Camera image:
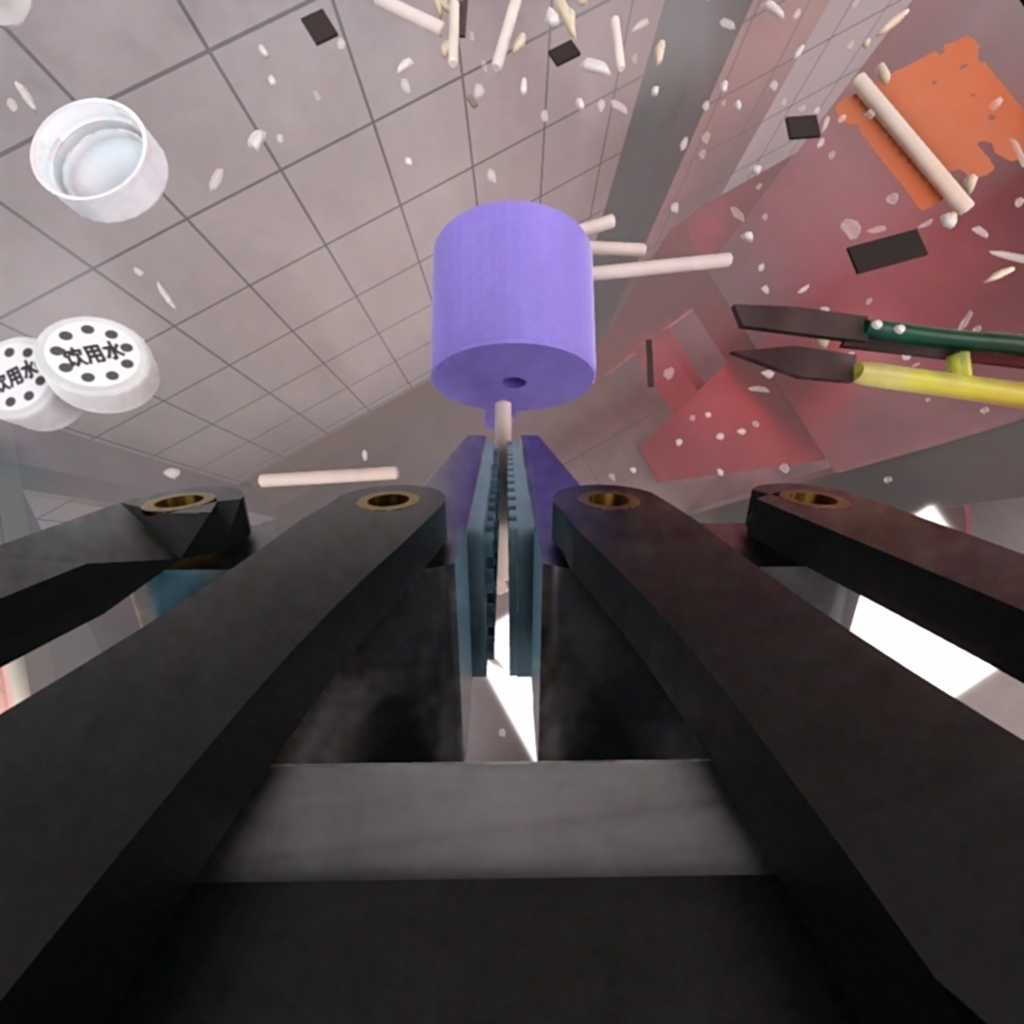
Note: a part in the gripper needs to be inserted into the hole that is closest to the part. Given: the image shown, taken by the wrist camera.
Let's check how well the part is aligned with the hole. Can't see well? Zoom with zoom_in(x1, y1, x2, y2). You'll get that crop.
zoom_in(410, 310, 620, 520)
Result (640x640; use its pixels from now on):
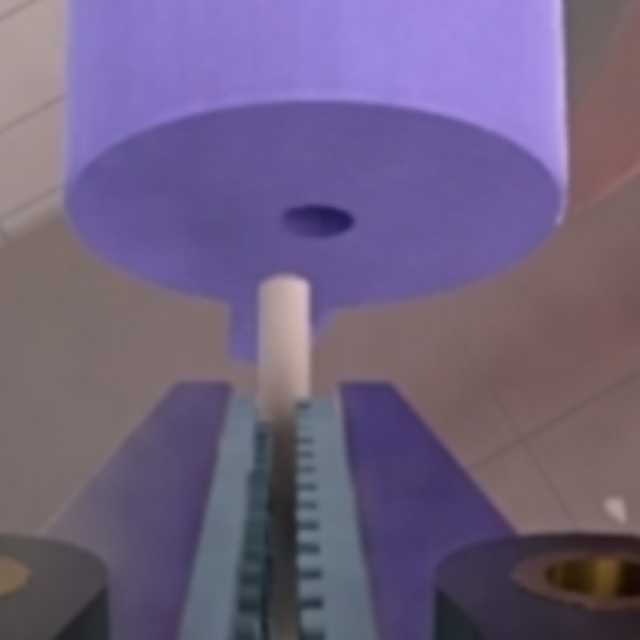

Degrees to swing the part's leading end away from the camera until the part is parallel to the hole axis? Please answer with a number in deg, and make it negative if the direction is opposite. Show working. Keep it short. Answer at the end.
If it were straight, the part would be seen about 69° from end-on
It's seen about 74° from end-on
Its tail end leans 74 - 69 = 5° away from the camera, so its leading end points towards the camera
=> 5

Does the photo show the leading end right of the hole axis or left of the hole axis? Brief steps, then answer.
Leading end at (284, 279), hole at (314, 222)
Gap along the axis ≈ 5.1 mm
Pushed straight in, it lands at (284, 222)
Its miss has a component of 30.7 px left
Scale that way ≈ 11.68 px/mm
Offset = 30.7 / 11.68 = 2.6 mm
=> Left
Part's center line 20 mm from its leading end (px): (285, 514)
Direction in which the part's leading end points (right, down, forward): [-0.01, -1.00, 0.04]
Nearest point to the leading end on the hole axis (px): (315, 279)
